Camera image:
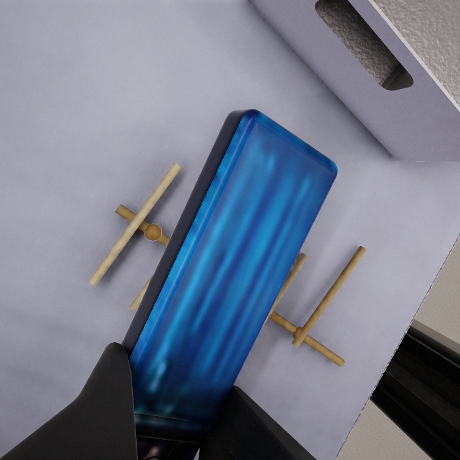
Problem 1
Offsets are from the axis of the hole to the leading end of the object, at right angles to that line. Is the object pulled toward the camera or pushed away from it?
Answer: pulled

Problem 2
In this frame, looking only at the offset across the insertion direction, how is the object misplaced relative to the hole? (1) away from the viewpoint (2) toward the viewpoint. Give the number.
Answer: 2

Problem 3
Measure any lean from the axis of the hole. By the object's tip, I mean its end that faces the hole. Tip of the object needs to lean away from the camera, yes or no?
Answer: Yes

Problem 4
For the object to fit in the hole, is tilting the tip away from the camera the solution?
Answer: Yes

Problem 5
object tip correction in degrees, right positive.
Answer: 14

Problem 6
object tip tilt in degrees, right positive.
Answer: -14
